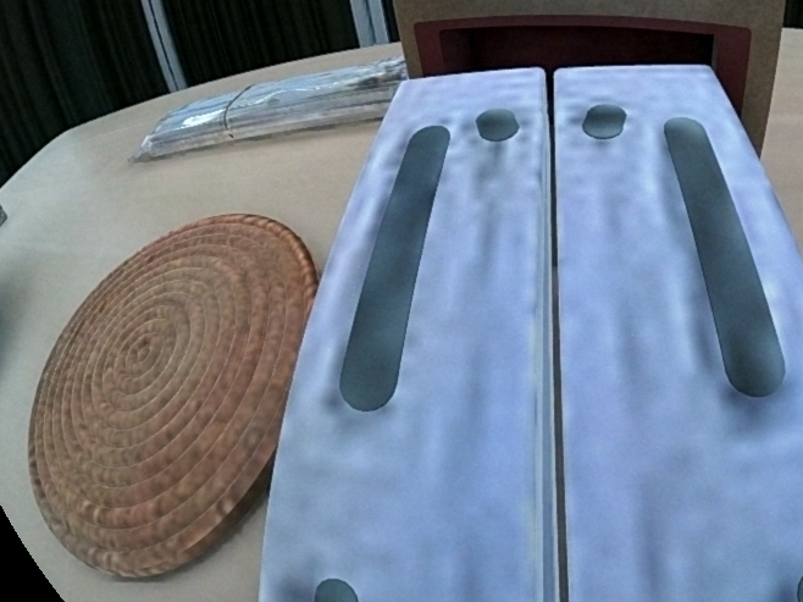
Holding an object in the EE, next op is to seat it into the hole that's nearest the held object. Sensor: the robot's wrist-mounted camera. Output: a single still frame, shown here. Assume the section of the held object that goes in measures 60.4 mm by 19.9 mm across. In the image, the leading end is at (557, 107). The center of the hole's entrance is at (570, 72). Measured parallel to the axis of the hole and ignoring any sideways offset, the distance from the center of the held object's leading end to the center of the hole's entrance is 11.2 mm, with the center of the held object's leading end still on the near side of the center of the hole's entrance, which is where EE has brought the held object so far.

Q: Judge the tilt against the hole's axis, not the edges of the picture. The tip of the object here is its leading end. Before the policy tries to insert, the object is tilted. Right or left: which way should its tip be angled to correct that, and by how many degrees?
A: Right, 16 degrees

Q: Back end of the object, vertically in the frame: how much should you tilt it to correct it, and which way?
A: 8°, up

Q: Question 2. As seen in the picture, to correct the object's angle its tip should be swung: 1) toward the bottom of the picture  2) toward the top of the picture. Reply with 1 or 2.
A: 1
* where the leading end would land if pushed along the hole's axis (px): (571, 85)

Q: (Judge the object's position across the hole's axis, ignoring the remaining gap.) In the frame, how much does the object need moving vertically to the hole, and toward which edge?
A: 3 mm, toward the top edge

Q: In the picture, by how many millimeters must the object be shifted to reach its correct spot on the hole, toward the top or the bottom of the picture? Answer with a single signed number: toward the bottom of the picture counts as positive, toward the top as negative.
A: -3 mm
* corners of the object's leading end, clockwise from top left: (402, 76), (710, 63), (695, 140), (424, 152)

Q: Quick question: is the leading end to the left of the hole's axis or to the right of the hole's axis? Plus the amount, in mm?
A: 0 mm

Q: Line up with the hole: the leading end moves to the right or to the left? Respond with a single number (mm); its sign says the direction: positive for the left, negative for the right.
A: 0

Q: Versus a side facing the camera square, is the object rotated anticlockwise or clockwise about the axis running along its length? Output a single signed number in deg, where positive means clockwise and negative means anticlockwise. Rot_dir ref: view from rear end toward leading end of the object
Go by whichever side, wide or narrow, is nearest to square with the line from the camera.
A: -1

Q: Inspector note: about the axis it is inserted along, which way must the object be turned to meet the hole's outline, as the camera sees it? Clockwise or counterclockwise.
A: counterclockwise

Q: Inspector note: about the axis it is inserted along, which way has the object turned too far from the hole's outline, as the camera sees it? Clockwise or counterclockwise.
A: clockwise
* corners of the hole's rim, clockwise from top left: (437, 28), (718, 33), (709, 128), (452, 111)
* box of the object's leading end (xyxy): [402, 63, 710, 152]
